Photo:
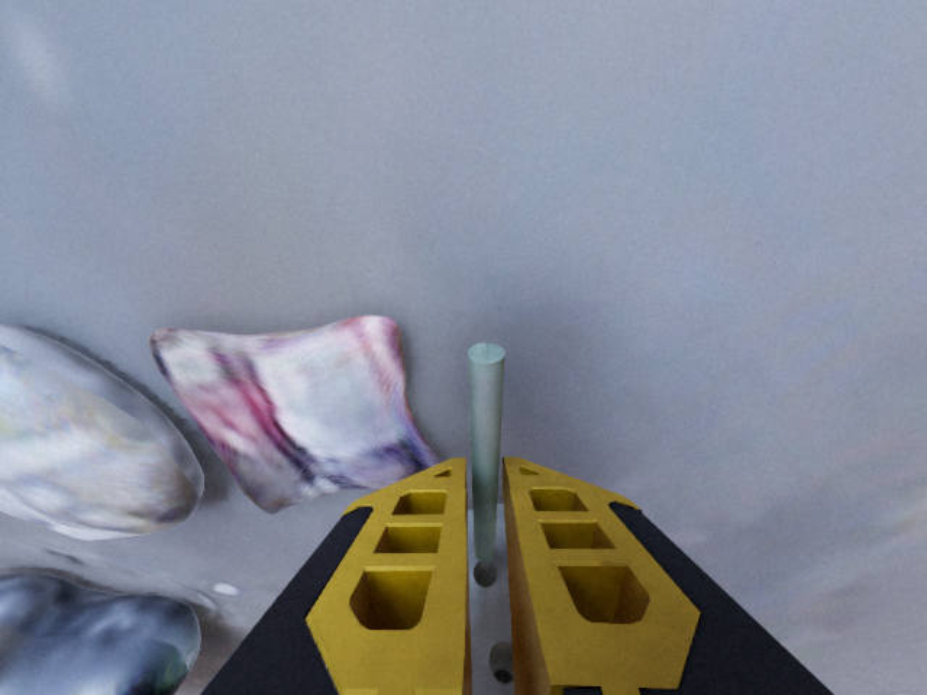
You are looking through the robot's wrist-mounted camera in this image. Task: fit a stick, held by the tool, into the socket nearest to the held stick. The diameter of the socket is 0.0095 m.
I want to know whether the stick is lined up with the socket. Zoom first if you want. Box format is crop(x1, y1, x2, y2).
crop(400, 480, 550, 630)
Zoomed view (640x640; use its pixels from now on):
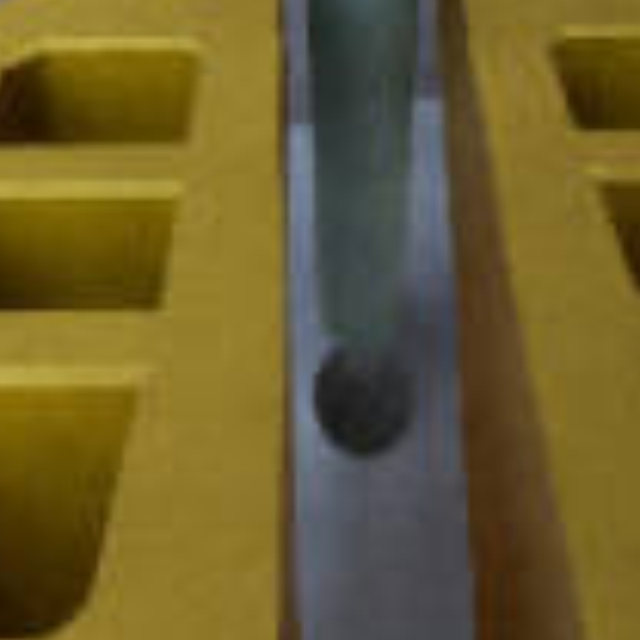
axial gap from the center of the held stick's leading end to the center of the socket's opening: 8.9 mm
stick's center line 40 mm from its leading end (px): [361, 67]
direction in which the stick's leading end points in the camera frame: [0.04, 0.83, 0.56]
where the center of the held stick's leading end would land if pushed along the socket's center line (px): [361, 351]
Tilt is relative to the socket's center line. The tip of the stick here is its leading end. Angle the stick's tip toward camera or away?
toward
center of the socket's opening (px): [363, 396]
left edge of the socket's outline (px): [312, 396]
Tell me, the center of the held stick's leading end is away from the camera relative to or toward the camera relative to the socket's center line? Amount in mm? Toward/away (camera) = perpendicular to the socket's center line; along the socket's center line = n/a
away, 3.7 mm
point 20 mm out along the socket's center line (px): [359, 283]
